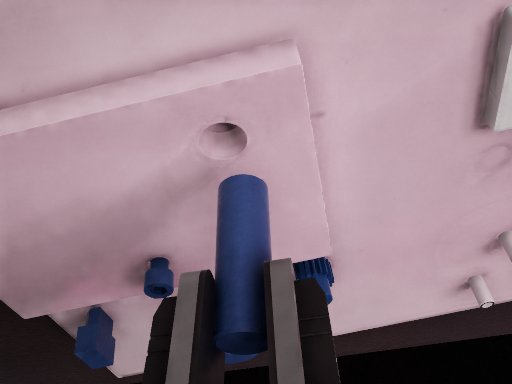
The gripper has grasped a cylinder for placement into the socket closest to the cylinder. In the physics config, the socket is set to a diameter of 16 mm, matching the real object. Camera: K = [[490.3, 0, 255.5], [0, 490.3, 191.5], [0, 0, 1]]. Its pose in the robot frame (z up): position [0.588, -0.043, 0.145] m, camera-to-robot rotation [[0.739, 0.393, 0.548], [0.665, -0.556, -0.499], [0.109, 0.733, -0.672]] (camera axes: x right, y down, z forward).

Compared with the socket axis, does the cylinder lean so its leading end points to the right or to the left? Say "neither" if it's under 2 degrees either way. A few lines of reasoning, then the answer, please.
Leading end at (243, 189)
30 mm back along its center line: (243, 275)
If it were straight, that would be at (253, 272)
The difference has a component of 9.7 px to the left
At about 3.78 px/mm, that's 9.7 / 3.78 = 2.6 mm
Its back end leans asin(2.6 / 30) = 5° that way, so its leading end points to the right
Answer: right

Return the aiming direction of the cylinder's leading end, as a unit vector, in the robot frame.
[0.03, 0.09, -1.00]

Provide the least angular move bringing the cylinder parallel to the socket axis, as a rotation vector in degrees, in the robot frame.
[-5, 2, 0]

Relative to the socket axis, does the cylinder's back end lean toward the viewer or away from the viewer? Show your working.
If it were straight, the cylinder would be seen about 47° from end-on
It's seen about 50° from end-on
Its back end leans 50 - 47 = 3° away from the viewer, so its leading end points toward the viewer
Answer: away

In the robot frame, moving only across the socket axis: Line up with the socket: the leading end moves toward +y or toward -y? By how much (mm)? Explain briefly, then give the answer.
Move to the right ≈ -4.7 mm, along [0.71, 0.70, 0.00]
Move away from the viewer ≈ 0.2 mm, along [0.70, -0.71, 0.00]
y: -4.7 × 0.7 + 0.2 × -0.71 = -3.4 mm
Answer: 3.4 mm -y

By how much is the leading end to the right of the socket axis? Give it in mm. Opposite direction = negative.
4.7

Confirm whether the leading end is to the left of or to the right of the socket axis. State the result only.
right

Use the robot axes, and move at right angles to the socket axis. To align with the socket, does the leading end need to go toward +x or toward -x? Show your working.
Move to the right ≈ -4.7 mm, along [0.71, 0.70, 0.00]
Move away from the viewer ≈ 0.2 mm, along [0.70, -0.71, 0.00]
x: -4.7 × 0.71 + 0.2 × 0.7 = -3.2 mm
Answer: -x

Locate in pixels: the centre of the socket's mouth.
(222, 142)

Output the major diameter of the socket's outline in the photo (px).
48

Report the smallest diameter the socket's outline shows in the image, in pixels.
36

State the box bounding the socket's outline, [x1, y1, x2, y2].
[198, 123, 246, 159]

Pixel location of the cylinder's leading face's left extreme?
(217, 190)

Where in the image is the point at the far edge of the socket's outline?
(225, 159)

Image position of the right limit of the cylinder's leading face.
(268, 188)

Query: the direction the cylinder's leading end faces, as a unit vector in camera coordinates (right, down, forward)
[-0.02, -0.77, 0.64]

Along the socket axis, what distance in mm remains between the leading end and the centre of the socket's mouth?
22.7 mm

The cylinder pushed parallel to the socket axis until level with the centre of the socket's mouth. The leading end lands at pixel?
(236, 140)
